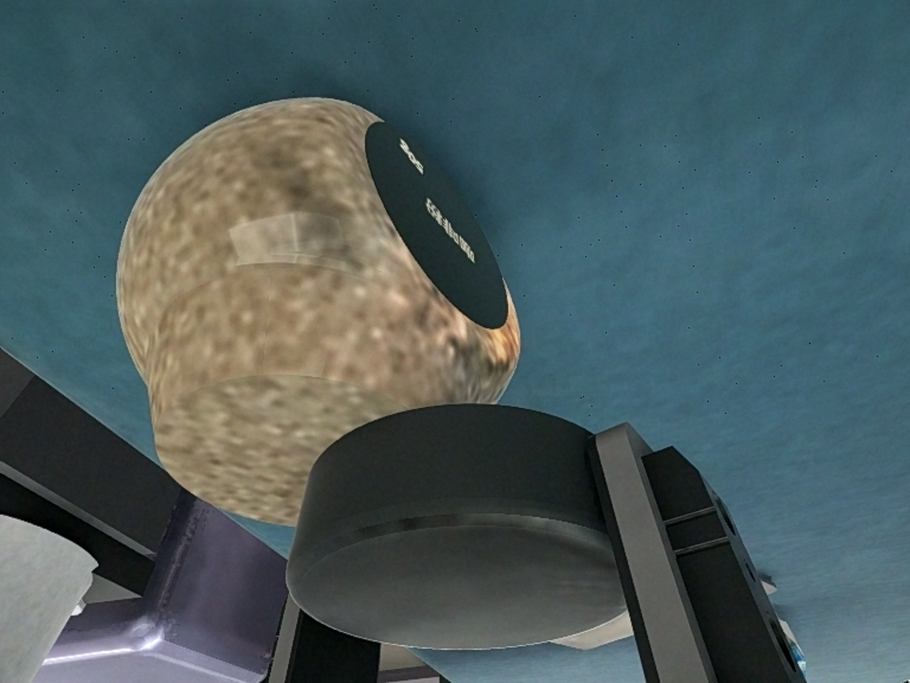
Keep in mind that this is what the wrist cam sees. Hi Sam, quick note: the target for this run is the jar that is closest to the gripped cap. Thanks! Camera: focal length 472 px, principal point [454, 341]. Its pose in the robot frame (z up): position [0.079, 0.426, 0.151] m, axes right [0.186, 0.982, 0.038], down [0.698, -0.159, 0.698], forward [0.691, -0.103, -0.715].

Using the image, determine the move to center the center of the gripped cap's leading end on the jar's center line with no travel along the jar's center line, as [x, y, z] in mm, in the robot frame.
[-17.6, -28.1, 0.0]
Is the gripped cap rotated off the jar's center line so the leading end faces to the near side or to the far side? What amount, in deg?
far side, 0.9°
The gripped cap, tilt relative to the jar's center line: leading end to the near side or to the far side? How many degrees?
far side, 0.9°
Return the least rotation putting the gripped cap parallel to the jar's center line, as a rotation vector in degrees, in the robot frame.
[-1, 1, 0]
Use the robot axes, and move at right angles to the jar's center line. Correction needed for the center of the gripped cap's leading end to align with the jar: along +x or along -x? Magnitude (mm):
-x, 17.6 mm
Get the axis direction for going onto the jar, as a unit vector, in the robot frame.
[0.00, 0.00, -1.00]
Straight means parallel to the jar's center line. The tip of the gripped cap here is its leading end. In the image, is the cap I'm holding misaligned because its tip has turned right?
Yes
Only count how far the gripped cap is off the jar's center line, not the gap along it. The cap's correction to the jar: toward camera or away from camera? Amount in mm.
Toward camera, 8.1 mm.
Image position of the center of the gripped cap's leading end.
[466, 501]
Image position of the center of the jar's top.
[308, 467]
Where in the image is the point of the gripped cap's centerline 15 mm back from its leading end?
[468, 576]
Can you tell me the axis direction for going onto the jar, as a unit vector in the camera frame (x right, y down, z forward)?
[-0.04, -0.70, 0.72]
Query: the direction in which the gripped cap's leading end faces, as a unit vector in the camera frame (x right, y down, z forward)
[-0.01, -0.68, 0.73]
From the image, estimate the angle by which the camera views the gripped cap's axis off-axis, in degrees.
62.0°
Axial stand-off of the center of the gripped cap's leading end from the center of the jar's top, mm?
2.2 mm
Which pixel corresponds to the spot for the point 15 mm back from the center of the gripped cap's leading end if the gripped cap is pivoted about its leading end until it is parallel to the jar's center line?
[470, 576]
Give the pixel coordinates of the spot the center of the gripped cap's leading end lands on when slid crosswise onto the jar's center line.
[306, 477]
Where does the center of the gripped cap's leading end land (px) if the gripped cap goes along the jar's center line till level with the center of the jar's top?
[465, 492]
